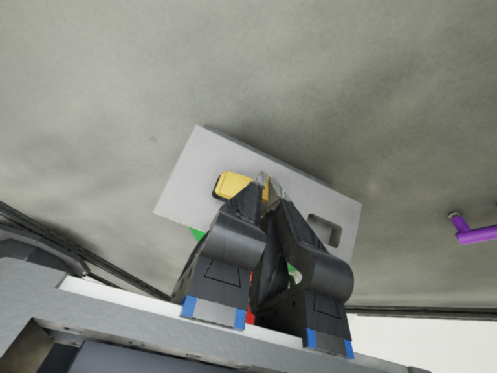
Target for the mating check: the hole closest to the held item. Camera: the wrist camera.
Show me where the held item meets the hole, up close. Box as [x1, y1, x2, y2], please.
[180, 140, 280, 240]
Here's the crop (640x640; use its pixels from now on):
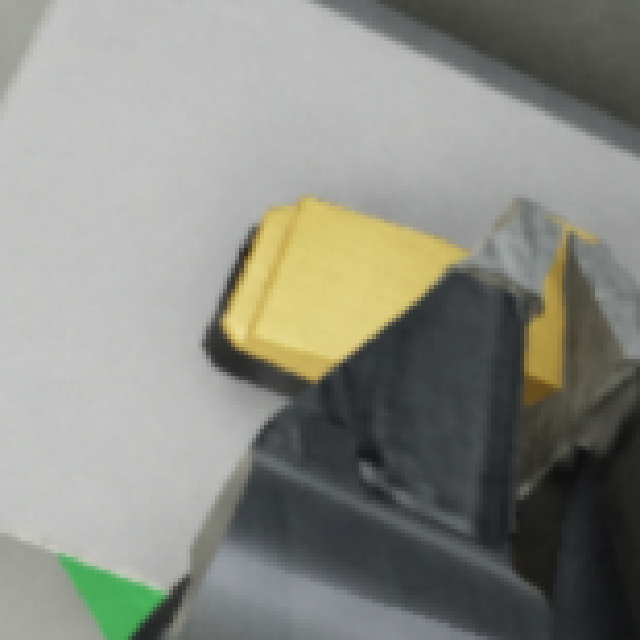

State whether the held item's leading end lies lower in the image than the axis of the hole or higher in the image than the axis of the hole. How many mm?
0.2 mm higher

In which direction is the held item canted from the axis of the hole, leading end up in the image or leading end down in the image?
down

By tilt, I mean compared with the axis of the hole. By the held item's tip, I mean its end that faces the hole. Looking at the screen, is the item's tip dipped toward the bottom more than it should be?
Yes
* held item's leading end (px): (378, 329)
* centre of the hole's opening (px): (361, 342)
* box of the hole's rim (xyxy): [194, 211, 516, 472]
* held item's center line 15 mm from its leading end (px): (431, 280)
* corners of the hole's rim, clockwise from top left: (257, 211), (516, 326), (465, 472), (194, 360)
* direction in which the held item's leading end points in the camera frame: [-0.39, 0.35, 0.85]
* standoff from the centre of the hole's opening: 8.1 mm
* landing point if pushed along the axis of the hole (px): (361, 341)
